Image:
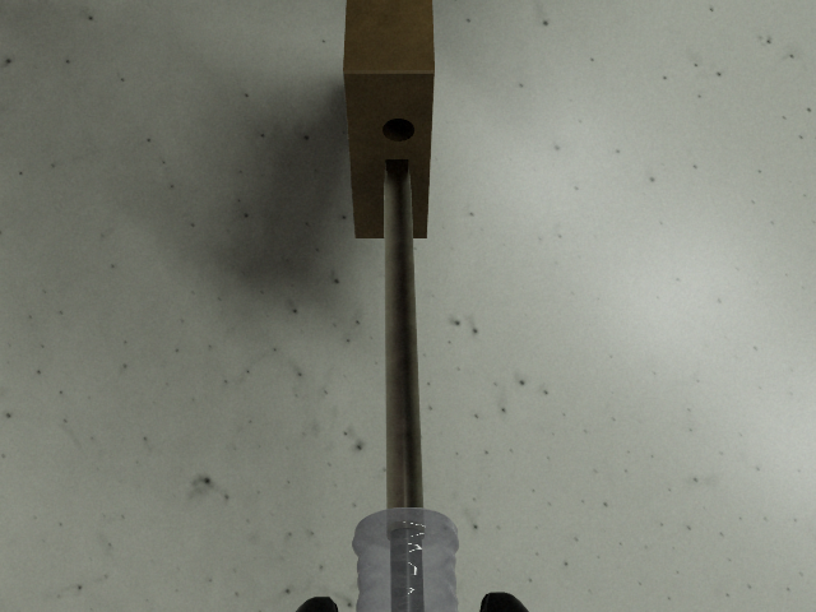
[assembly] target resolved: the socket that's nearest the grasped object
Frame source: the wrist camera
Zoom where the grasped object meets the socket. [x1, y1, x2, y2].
[280, 100, 530, 350]
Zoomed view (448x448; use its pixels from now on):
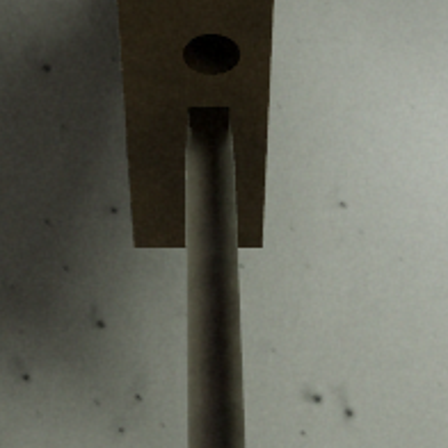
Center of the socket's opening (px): (211, 54)
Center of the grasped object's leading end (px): (208, 109)
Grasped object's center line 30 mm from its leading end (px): (213, 332)
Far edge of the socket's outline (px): (211, 75)
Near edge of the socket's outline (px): (211, 33)
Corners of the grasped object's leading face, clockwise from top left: (187, 104), (229, 104), (229, 113), (187, 114)
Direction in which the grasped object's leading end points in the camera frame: [-0.02, -0.77, 0.64]
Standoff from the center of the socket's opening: 2.3 mm
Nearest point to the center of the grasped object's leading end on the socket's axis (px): (211, 72)
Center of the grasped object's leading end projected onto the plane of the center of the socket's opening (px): (208, 92)

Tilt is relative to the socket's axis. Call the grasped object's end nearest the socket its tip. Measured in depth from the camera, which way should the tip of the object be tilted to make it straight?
Toward the camera

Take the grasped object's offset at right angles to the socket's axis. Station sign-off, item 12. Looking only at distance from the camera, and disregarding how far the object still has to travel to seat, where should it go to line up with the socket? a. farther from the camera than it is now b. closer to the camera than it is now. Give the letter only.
b

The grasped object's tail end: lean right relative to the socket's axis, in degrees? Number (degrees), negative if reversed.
1

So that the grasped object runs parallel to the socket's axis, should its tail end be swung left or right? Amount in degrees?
Left, 1°

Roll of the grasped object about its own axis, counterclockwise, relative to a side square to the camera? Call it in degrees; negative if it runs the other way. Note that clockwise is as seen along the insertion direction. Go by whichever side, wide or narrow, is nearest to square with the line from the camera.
-1
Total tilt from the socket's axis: 7°
